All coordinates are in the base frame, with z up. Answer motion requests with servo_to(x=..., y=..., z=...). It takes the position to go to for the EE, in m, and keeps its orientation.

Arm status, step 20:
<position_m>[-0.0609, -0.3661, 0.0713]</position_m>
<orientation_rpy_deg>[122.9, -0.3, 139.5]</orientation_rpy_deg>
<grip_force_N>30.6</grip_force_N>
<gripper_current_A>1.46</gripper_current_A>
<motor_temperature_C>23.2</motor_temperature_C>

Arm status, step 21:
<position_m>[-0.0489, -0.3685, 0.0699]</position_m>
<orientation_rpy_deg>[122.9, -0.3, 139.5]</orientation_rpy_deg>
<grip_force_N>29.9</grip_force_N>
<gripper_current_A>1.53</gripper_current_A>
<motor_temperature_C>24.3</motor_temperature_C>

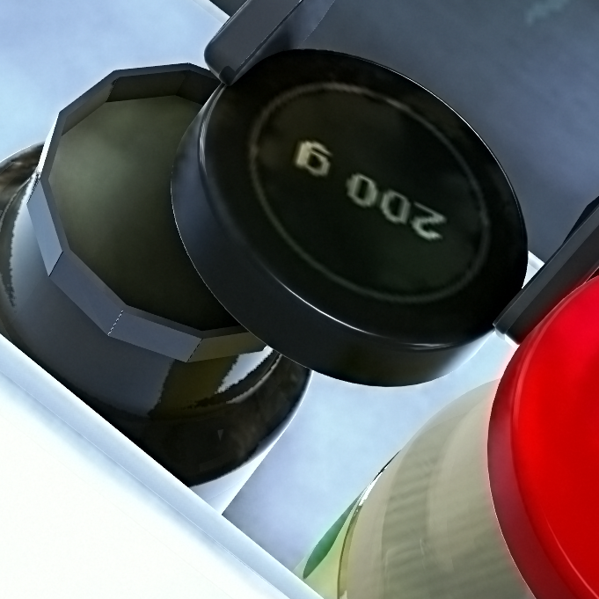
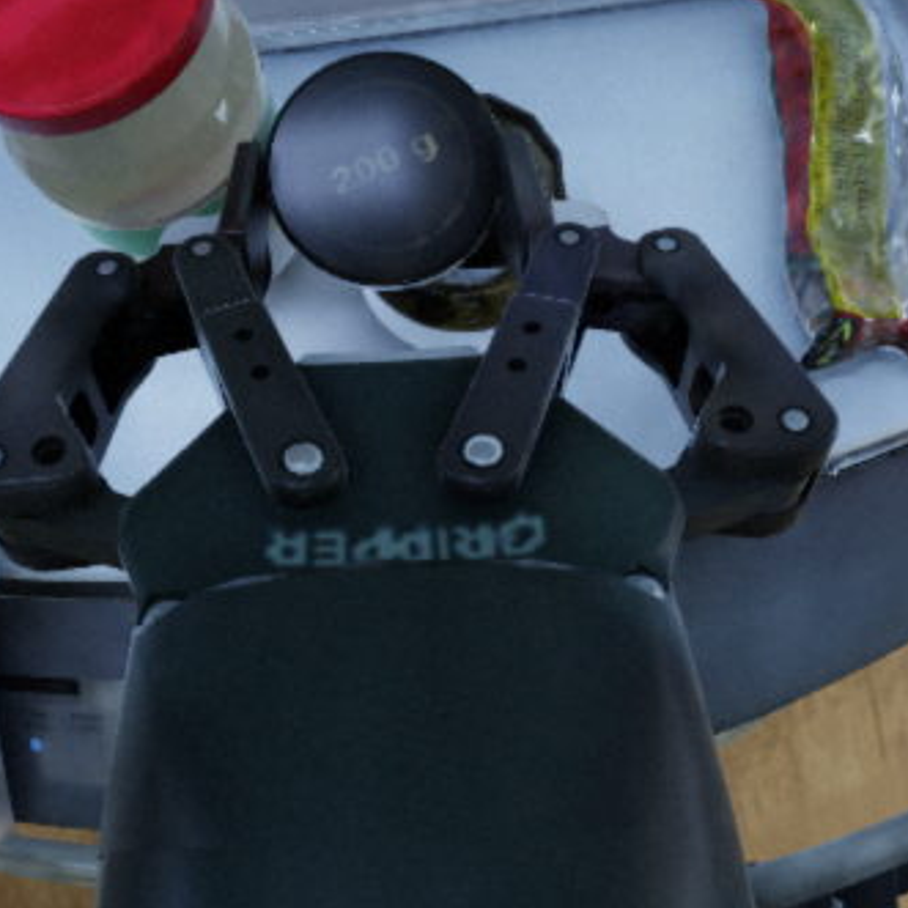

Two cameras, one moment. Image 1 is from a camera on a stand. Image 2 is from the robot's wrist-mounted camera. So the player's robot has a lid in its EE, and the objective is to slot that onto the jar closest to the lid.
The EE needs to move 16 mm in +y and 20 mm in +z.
servo_to(x=-0.0489, y=-0.3525, z=0.0899)
